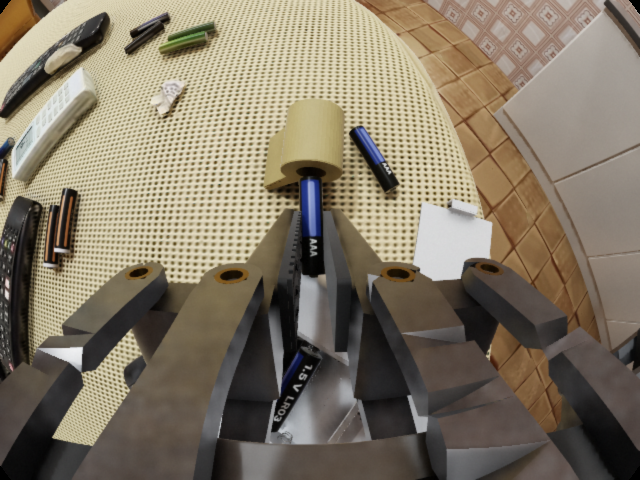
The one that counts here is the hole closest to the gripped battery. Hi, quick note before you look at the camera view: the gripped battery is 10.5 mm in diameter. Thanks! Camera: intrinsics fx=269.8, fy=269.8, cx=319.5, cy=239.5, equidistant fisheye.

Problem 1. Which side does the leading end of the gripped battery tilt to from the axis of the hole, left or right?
left
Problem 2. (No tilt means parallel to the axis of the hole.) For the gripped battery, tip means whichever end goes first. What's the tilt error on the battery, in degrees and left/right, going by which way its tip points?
5.7° left
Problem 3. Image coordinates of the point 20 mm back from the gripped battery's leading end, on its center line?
[311, 221]
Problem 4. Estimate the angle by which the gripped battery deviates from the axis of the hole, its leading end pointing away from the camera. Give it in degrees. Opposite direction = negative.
1.0
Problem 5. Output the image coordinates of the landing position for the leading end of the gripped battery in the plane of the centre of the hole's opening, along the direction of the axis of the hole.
[311, 170]
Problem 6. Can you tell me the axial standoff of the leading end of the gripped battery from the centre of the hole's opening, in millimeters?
4
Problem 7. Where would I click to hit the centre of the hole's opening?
[311, 172]
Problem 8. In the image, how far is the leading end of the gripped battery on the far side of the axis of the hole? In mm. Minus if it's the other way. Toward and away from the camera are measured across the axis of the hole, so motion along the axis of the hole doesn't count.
-2
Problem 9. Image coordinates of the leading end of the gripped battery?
[310, 179]
